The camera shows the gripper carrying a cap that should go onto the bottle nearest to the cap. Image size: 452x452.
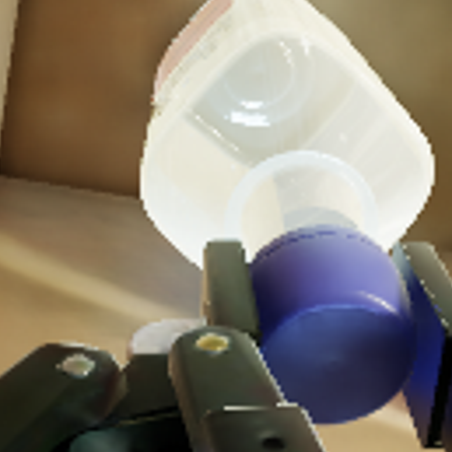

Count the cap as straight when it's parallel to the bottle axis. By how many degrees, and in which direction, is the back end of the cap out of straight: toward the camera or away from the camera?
8°, away from the camera

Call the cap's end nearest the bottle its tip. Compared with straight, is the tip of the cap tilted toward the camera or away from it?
The tip is tilted 8° toward the camera.

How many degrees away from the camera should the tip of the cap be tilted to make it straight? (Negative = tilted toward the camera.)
8°
